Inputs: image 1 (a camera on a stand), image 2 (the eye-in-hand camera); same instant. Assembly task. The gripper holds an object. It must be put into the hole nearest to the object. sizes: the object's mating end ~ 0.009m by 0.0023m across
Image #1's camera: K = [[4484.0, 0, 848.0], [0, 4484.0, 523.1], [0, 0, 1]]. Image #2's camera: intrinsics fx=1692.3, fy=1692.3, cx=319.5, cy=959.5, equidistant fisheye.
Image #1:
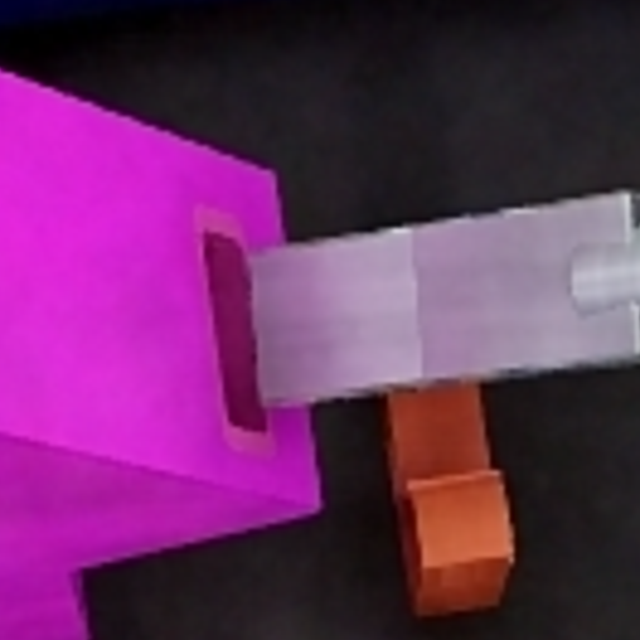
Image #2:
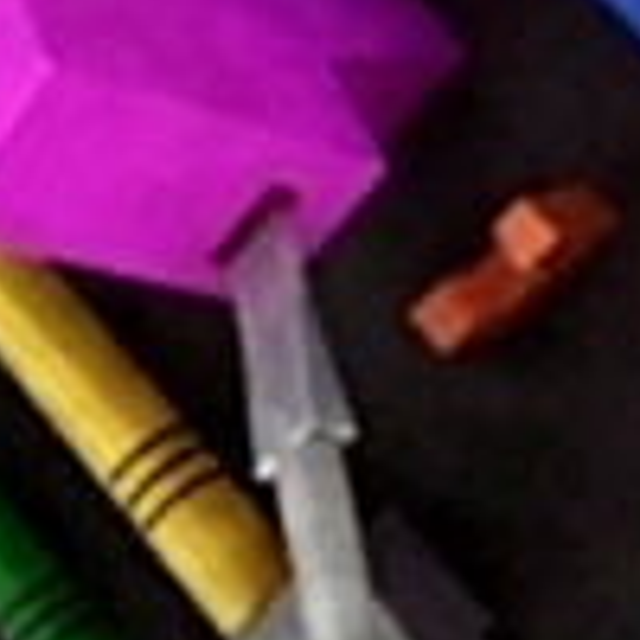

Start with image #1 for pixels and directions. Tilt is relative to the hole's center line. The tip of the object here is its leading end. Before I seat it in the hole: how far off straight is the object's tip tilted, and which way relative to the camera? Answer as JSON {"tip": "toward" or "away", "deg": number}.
{"tip": "away", "deg": 8.0}
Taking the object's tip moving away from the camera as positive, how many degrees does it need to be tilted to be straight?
-8.0°
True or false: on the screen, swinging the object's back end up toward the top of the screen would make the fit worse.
False
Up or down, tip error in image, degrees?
Up 5.3°
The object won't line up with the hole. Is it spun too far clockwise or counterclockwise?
It's spun 5.3° too far counterclockwise.
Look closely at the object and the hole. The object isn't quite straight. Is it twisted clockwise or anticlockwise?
anticlockwise
